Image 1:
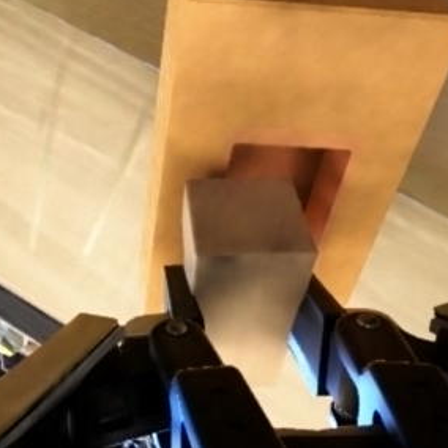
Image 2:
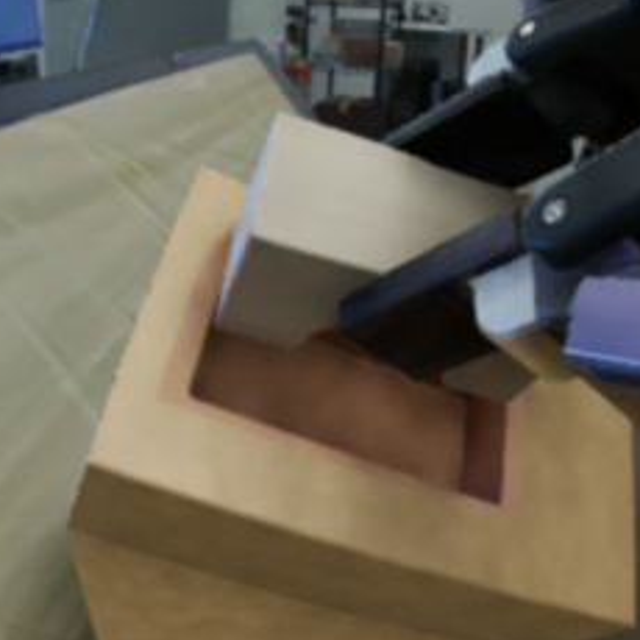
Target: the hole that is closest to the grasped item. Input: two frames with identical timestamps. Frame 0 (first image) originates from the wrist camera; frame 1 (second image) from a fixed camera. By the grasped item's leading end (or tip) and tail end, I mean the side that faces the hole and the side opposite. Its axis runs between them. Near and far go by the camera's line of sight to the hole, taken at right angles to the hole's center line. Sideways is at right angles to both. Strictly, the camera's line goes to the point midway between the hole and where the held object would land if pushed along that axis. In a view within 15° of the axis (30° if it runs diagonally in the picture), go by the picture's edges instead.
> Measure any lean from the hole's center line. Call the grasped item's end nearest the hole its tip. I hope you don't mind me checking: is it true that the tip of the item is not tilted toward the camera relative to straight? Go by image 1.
No
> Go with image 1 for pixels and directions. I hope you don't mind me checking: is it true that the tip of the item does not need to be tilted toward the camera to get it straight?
Yes
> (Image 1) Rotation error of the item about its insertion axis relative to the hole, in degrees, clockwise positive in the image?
-4.9
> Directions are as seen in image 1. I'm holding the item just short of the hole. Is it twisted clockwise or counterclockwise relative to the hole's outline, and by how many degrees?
Counterclockwise, 4.9 degrees.
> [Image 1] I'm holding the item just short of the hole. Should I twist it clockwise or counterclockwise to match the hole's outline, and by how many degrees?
Clockwise, 4.9 degrees.
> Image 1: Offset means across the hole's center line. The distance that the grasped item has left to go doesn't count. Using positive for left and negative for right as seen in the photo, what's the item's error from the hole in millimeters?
+13.6 mm
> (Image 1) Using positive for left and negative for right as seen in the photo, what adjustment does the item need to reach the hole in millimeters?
-13.6 mm
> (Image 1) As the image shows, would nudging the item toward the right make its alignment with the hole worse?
No
